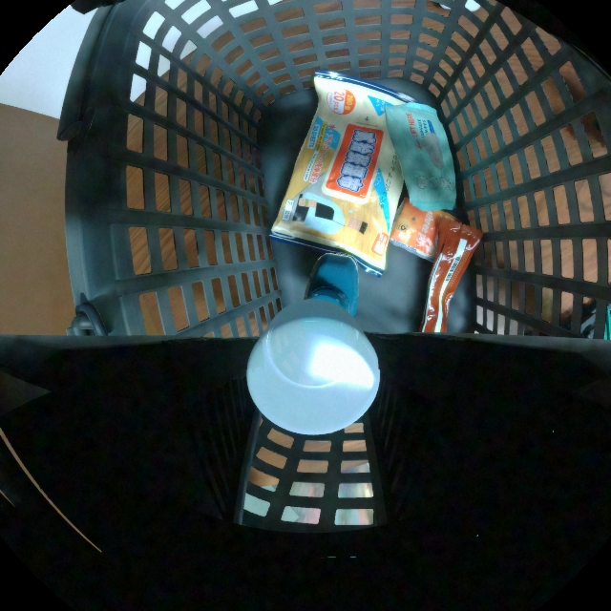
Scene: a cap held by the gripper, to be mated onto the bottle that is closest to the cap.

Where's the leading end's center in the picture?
[313, 346]
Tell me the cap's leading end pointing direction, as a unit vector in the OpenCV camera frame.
[0.03, -0.19, 0.98]
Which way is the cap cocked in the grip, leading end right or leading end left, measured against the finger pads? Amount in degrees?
right, 0.5°
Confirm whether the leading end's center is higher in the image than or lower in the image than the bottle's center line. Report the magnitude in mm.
higher, 5.3 mm
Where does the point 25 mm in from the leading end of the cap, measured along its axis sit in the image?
[313, 380]
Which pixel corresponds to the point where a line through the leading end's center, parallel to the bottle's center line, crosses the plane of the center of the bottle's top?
[331, 309]
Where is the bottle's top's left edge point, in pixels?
[299, 316]
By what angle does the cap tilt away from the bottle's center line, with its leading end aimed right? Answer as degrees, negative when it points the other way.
-9.2
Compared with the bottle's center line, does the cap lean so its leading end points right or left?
left
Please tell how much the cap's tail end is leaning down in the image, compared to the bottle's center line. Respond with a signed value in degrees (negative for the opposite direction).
-0.7
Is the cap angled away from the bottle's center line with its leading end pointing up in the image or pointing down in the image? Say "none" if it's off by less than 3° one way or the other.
none
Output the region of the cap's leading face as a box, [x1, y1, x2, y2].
[265, 298, 362, 389]
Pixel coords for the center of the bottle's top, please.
[321, 317]
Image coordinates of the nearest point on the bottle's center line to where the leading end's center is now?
[297, 360]
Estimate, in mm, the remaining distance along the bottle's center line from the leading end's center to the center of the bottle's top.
61.5 mm
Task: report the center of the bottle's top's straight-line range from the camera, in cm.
14.9 cm
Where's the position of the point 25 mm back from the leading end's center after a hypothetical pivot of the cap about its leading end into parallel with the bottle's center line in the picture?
[297, 380]
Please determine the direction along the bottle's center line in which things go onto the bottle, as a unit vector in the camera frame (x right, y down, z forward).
[0.19, -0.19, 0.96]
